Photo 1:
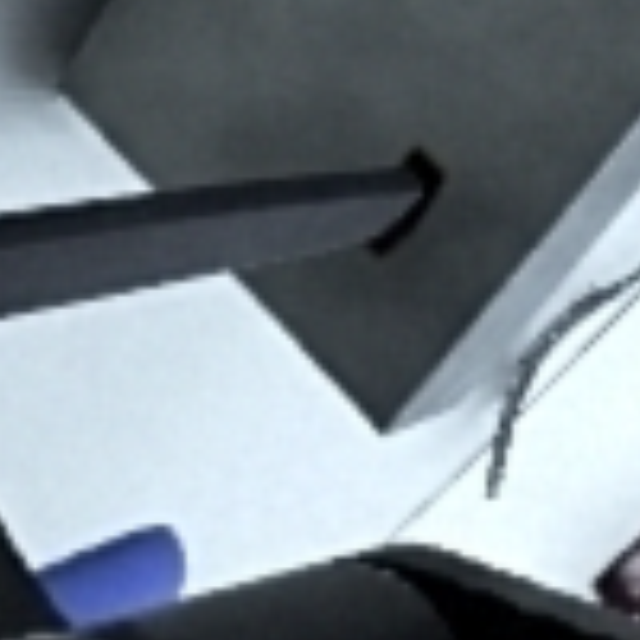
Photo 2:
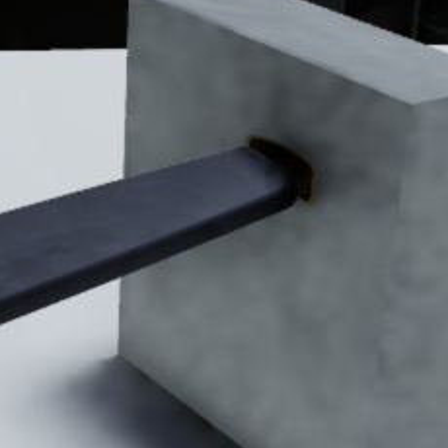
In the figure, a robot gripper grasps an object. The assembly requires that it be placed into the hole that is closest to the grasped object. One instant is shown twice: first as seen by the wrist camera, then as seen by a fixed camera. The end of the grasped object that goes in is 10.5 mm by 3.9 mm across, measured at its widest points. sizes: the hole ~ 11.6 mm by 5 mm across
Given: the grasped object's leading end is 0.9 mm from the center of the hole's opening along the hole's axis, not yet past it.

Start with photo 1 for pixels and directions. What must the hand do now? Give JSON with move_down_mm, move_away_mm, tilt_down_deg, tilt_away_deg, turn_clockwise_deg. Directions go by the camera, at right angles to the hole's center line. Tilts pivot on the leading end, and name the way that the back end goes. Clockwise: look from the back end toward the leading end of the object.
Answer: {"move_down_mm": 0.1, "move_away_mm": -0.6, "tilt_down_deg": 0, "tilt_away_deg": -4, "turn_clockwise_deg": -13}
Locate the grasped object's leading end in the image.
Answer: (390, 205)
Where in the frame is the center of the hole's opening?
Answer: (399, 204)
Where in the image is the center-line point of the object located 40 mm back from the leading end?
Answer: (125, 250)
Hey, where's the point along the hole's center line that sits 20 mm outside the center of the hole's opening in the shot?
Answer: (295, 223)
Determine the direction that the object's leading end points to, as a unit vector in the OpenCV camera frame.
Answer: [0.71, -0.14, 0.69]
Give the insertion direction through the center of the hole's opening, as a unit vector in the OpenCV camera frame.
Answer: [0.66, -0.14, 0.74]
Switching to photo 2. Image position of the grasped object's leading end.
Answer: (275, 172)
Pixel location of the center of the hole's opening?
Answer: (279, 166)
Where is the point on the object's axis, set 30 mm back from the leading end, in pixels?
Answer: (61, 243)
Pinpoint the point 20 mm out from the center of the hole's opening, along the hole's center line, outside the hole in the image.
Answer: (138, 198)
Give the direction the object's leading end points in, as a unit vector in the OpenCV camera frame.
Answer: [0.72, -0.29, 0.63]
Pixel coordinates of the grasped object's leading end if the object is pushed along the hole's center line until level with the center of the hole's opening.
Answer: (281, 171)
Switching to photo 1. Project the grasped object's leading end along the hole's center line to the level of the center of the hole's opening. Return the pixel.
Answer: (395, 204)
